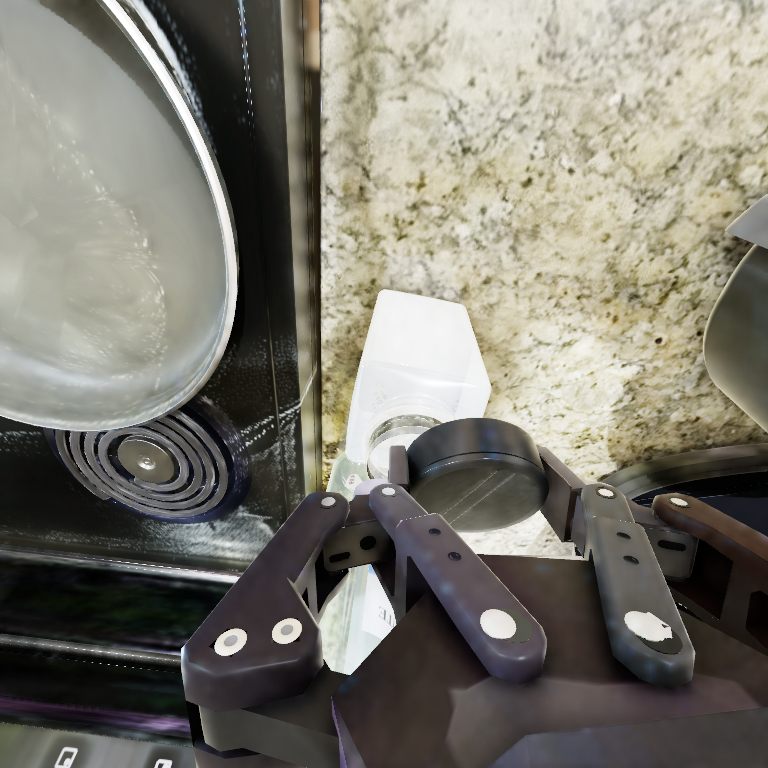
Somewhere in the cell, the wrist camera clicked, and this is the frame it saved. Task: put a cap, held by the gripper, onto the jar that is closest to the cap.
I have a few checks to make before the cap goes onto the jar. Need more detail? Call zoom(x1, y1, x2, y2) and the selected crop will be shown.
zoom(290, 200, 690, 600)
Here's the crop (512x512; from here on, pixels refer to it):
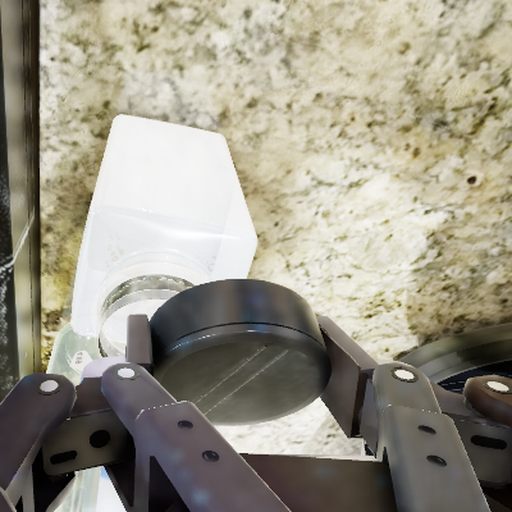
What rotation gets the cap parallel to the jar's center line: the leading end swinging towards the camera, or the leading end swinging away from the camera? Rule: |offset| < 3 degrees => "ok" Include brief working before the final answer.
Leading end at (228, 332)
10 mm back along its center line: (233, 359)
If it were straight, that would be at (232, 354)
The difference has a component of 4.9 px away from the camera
At about 2.32 px/mm, that's 4.9 / 2.32 = 2.1 mm
Its tail end leans asin(2.1 / 10) = 12° that way, so its leading end points towards the camera
Final answer: Away
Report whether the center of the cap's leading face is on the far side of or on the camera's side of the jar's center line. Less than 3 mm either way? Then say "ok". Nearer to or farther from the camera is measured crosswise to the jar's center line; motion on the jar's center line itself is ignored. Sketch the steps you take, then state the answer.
Leading end at (228, 332), jar at (157, 345)
Gap along the axis ≈ 16.6 mm
Pushed straight on, it lands at (223, 300)
Its miss has a component of 41.7 px towards the camera
Scale that way ≈ 2.05 px/mm
Offset = 41.7 / 2.05 = 20.3 mm
Final answer: Camera's side
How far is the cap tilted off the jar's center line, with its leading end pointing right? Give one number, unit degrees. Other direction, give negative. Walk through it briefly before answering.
Leading end at (228, 332)
10 mm back along its center line: (233, 359)
If it were straight, that would be at (232, 354)
The difference has a component of 0.7 px right
At about 3.26 px/mm, that's 0.7 / 3.26 = 0.2 mm
Its tail end leans asin(0.2 / 10) = 1° that way, so its leading end points left
Final answer: -1
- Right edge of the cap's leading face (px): (314, 327)
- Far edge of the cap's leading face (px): (227, 376)
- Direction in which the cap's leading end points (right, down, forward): [0.02, -0.69, 0.73]
